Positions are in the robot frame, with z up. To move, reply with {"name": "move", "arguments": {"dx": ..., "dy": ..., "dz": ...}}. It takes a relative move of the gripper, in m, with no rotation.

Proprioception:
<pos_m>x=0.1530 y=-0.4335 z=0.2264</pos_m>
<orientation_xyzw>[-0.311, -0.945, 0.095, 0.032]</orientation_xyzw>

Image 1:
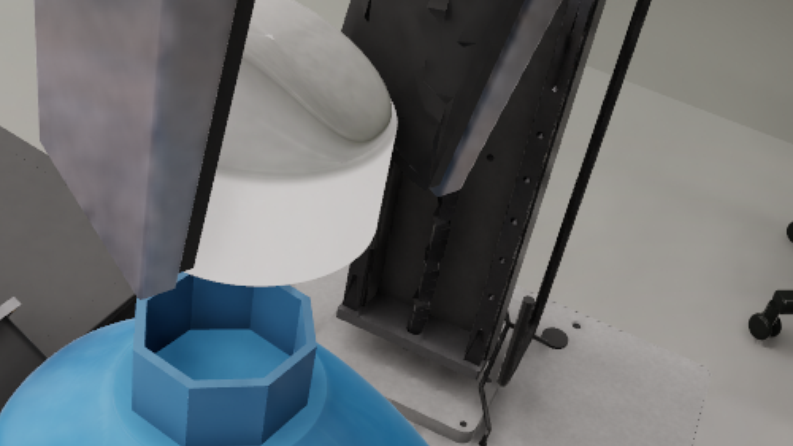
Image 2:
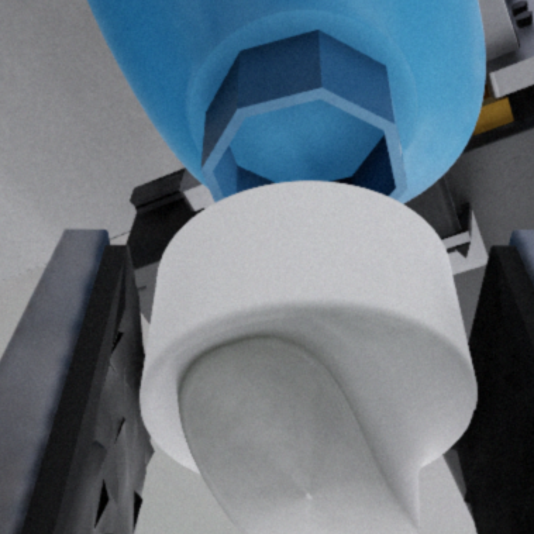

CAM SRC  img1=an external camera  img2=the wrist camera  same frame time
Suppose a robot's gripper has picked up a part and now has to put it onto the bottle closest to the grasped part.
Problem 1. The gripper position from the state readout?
x=0.1530 y=-0.4335 z=0.2264
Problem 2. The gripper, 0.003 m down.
{"name": "move", "arguments": {"dx": 0.0000, "dy": 0.0000, "dz": -0.0030}}
